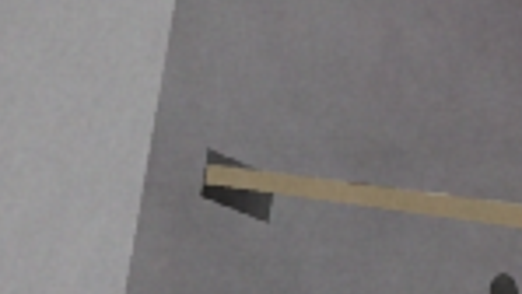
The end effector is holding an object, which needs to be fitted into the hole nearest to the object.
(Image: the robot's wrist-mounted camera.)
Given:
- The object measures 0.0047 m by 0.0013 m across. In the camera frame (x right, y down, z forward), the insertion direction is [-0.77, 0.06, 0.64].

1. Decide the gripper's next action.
Tilt the object's back end 9° up in the image and 10° away from the camera, pivoting on its leading end. Turn it 13° clockwise, as seen from its back end. Move the object 1.0 mm down in the image and 6.9 mm away from the camera. Then slide it straight in.
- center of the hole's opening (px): (238, 186)
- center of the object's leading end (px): (222, 175)
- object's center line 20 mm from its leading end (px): (393, 198)
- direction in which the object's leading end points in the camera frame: [-0.66, -0.11, 0.74]
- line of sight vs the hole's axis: 44°
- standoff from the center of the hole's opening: 5.7 mm
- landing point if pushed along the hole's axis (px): (169, 182)
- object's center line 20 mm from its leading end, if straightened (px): (426, 148)
